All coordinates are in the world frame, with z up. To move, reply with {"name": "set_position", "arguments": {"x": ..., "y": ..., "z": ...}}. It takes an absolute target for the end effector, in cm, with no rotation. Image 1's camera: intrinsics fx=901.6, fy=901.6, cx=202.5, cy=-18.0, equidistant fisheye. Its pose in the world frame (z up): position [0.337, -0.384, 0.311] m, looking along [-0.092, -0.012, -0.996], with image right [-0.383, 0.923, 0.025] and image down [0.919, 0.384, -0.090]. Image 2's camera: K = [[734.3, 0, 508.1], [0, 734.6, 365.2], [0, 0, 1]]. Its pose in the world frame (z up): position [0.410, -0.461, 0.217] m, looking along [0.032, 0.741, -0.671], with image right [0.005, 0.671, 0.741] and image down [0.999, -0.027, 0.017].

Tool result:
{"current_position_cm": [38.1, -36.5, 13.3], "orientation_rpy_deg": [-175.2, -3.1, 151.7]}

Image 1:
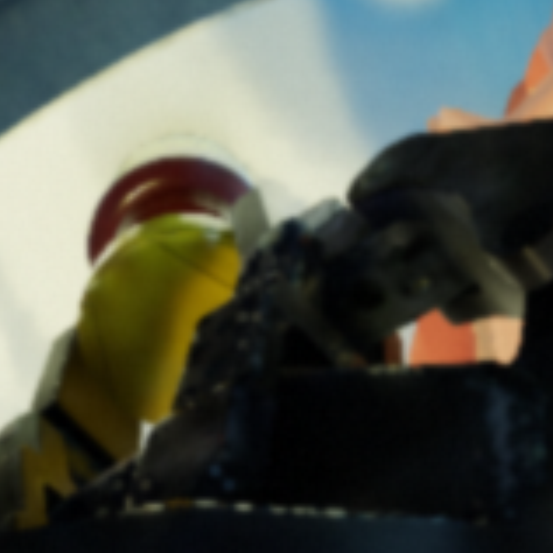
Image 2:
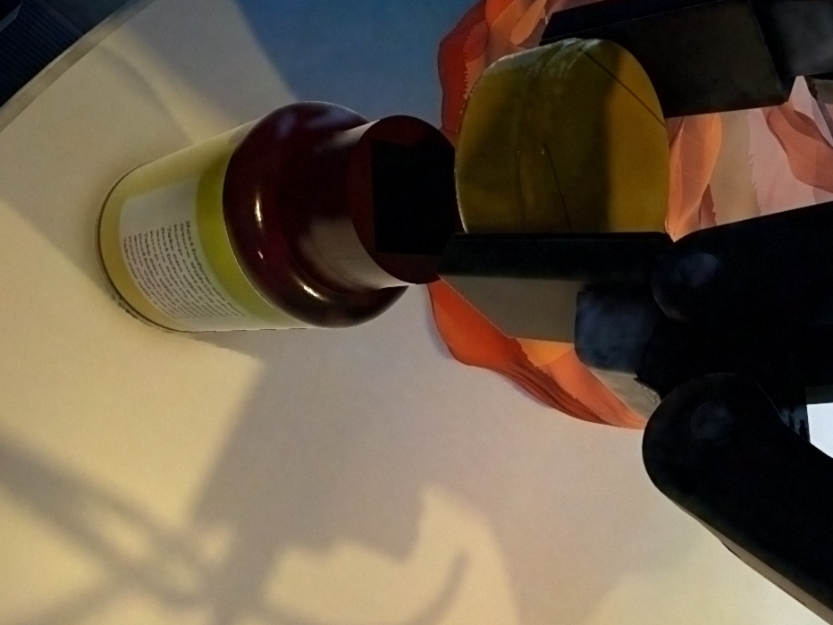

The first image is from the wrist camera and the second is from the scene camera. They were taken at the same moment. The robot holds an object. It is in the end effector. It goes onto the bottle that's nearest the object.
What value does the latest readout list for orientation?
[-175.2, -3.1, 151.7]
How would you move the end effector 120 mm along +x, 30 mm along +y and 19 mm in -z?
{"name": "set_position", "arguments": {"x": 50.1, "y": -33.5, "z": 11.4}}
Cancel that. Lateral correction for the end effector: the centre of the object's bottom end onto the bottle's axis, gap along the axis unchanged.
{"name": "set_position", "arguments": {"x": 38.1, "y": -36.6, "z": 13.3}}
